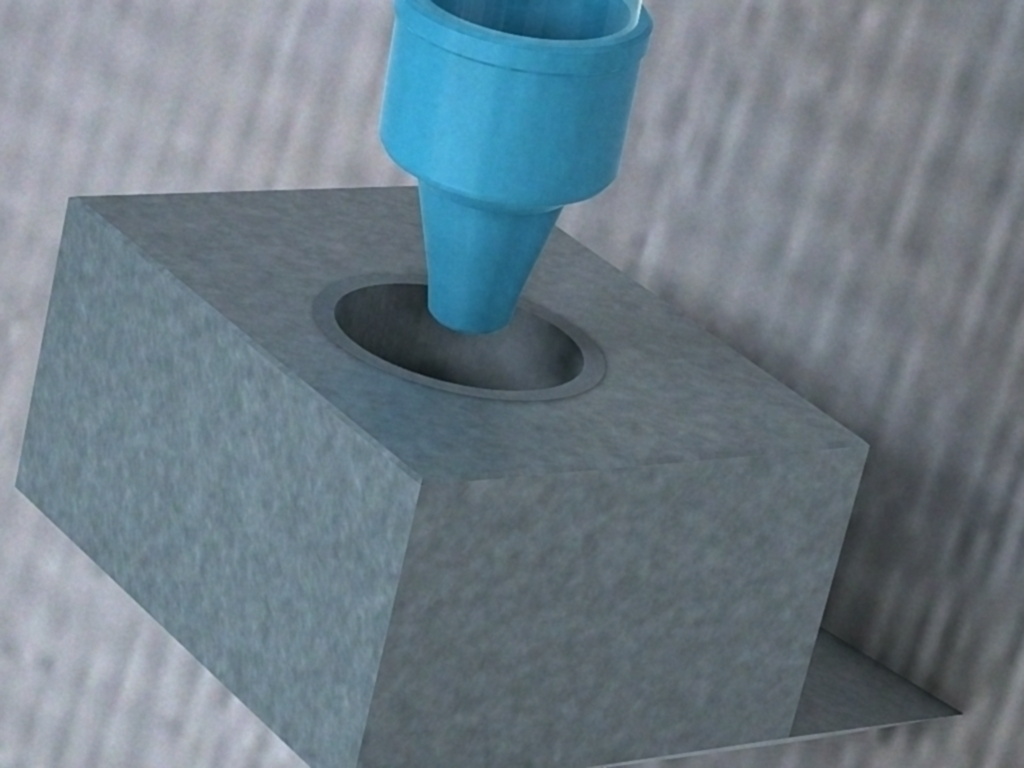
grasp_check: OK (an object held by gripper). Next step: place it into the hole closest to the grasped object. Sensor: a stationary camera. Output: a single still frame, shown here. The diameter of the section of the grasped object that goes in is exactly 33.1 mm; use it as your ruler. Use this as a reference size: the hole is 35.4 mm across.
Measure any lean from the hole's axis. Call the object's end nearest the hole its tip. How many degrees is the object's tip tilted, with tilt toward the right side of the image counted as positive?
2.6°
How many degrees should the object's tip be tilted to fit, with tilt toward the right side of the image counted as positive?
-2.6°
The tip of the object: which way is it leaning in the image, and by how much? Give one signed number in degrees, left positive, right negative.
-2.6°
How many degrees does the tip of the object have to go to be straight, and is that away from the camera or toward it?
3.7°, toward the camera
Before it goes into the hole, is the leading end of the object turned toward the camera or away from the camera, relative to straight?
away
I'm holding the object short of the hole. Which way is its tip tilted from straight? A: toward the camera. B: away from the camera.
B
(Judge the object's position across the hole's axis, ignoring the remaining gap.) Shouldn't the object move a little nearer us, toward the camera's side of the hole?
Yes
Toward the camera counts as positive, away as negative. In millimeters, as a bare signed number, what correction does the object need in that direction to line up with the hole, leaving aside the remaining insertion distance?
1.8
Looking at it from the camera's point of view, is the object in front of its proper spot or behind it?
behind
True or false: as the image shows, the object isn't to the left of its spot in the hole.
True
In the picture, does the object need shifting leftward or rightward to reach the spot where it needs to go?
It needs shifting leftward.
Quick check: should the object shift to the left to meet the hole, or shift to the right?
It should shift to the left.
